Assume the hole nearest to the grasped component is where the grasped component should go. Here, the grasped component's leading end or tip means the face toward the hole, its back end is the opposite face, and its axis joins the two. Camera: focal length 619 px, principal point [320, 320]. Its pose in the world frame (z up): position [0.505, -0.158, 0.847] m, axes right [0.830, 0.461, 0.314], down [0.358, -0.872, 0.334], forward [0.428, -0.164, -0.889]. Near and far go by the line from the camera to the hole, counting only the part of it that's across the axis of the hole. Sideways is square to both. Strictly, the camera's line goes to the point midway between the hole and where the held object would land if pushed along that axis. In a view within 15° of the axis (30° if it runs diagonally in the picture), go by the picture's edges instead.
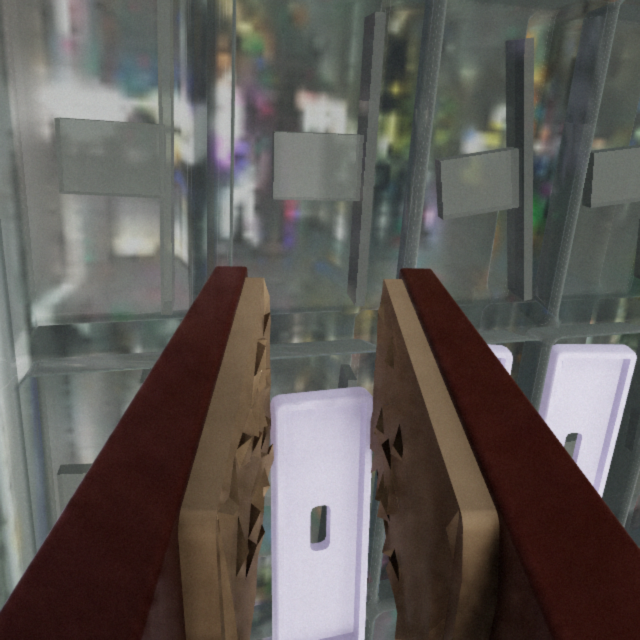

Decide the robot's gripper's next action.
Tilt the grasped component's back end 5 degrees further from the camera, pivoting on its leading end. Then push it straight in.
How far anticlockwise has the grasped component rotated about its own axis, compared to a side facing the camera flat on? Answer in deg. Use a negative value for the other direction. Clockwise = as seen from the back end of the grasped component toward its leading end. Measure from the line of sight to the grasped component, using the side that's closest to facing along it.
-23
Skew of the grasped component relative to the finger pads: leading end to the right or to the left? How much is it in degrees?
left, 16 degrees
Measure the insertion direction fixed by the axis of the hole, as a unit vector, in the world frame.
[0.00, 0.00, -1.00]
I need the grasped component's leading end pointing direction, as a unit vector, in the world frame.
[0.06, -0.05, -1.00]
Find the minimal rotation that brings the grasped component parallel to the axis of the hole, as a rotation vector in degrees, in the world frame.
[3, 4, 0]
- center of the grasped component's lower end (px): [316, 521]
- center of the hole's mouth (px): [307, 499]
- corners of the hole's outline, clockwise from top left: [229, 363], [395, 351], [367, 605], [226, 635]
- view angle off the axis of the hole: 40 degrees
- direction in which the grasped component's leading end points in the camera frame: [-0.29, -0.26, 0.92]
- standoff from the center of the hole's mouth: 4 mm
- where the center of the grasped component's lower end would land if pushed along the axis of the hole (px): [306, 501]
